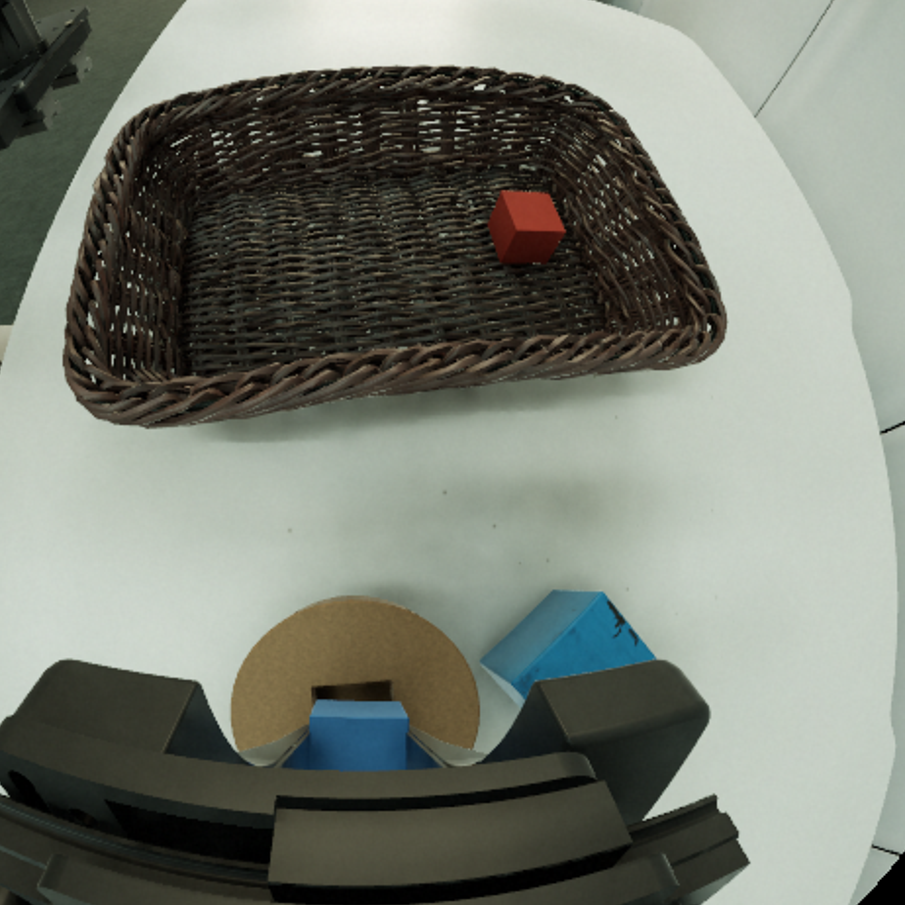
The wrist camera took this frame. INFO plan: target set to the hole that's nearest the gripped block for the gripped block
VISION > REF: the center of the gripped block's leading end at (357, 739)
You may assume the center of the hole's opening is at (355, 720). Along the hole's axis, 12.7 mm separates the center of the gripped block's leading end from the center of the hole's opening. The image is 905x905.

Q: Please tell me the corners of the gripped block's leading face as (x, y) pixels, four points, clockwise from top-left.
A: (316, 699), (400, 701), (398, 776), (314, 774)

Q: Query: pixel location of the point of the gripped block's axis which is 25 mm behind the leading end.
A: (358, 759)

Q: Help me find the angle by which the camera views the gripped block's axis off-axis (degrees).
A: 15 deg

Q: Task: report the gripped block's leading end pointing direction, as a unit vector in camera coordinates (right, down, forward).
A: [-0.02, 0.39, 0.92]

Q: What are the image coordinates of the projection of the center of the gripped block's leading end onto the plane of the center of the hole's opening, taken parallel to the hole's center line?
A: (356, 728)

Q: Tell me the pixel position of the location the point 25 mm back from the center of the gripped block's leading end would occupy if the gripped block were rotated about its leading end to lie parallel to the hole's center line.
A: (358, 765)

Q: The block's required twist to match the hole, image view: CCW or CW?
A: CCW

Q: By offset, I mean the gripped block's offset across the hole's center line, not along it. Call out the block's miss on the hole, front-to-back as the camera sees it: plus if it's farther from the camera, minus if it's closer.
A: +3.2 mm

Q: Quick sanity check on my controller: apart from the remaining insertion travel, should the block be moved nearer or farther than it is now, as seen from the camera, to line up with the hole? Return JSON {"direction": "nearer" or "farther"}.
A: {"direction": "nearer"}
